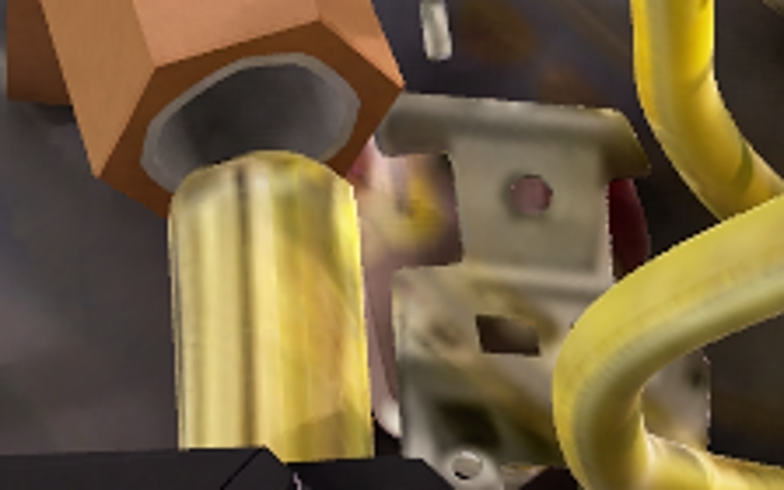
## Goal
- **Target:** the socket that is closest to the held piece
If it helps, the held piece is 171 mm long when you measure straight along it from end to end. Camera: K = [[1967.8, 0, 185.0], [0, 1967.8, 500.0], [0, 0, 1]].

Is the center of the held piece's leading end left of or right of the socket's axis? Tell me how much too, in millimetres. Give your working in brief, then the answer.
Leading end at (258, 162), socket at (250, 133)
Gap along the axis ≈ 3.9 mm
Pushed straight in, it lands at (248, 131)
Its miss has a component of 2.1 px left
Scale that way ≈ 10.16 px/mm
Offset = 2.1 / 10.16 = 0.2 mm
=> Left, 0.2 mm
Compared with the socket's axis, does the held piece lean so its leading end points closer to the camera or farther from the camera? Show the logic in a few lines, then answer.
If it were straight, the held piece would be seen about 54° from end-on
It's seen about 70° from end-on
Its back end leans 70 - 54 = 16° farther from the camera, so its leading end points closer to the camera
=> Closer
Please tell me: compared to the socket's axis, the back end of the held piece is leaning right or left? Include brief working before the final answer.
Leading end at (258, 162)
20 mm back along its center line: (271, 360)
If it were straight, that would be at (317, 326)
The difference has a component of 56.1 px left
At about 10.61 px/mm, that's 56.1 / 10.61 = 5.3 mm
Its back end leans asin(5.3 / 20) = 15° that way, so its leading end points right
=> Left
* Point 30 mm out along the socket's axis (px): (339, 381)
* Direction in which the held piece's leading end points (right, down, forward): [-0.05, -0.98, 0.18]
